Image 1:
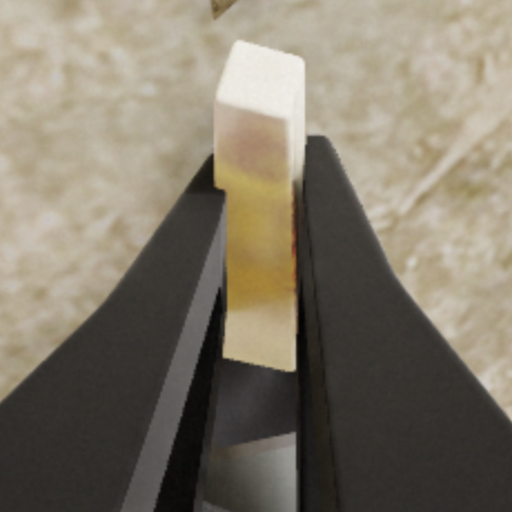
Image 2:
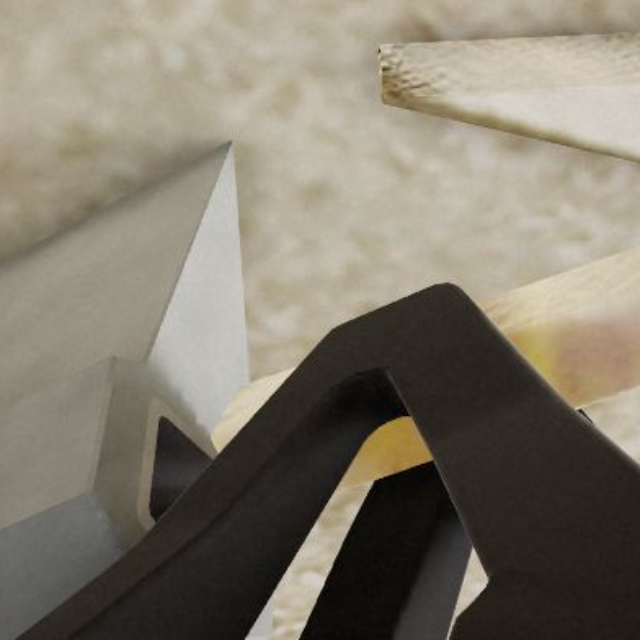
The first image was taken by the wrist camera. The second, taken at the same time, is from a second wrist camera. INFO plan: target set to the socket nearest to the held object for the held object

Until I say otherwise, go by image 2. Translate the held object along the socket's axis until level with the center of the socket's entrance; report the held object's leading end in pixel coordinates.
[203, 471]
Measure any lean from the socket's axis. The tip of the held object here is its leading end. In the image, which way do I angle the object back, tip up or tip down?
Tip down
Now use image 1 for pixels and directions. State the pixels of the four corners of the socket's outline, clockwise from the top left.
[205, 352], [304, 333], [321, 426], [211, 450]
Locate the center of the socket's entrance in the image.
[261, 388]
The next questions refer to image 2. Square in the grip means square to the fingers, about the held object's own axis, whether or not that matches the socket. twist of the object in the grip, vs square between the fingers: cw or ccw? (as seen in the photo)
cw
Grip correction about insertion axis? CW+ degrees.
-10°
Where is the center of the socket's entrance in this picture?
[196, 498]
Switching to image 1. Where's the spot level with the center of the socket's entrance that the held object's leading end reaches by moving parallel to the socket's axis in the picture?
[263, 358]
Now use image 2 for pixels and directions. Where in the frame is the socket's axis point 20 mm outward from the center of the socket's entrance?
[363, 428]
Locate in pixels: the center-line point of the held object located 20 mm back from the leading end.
[410, 396]
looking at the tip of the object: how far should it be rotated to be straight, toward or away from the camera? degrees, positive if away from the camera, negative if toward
-5°
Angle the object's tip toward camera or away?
toward
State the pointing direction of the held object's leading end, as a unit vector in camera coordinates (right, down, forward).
[-0.85, 0.35, 0.40]
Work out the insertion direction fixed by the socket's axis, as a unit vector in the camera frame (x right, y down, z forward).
[-0.86, 0.40, 0.32]
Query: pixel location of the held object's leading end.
[244, 453]
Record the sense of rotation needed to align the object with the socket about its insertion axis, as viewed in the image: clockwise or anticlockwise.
anticlockwise
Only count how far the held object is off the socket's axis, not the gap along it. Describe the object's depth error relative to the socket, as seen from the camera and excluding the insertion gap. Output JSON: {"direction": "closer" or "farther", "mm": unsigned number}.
{"direction": "farther", "mm": 3.4}
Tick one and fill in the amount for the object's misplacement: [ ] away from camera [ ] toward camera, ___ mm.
Away from camera, 3.4 mm
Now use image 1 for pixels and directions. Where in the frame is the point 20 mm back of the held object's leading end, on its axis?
[263, 233]
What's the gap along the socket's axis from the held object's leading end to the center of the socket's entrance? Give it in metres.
0.0052 m
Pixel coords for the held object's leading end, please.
[263, 331]
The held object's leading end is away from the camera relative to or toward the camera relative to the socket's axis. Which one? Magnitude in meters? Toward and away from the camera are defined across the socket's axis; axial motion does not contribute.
0.0041 m away
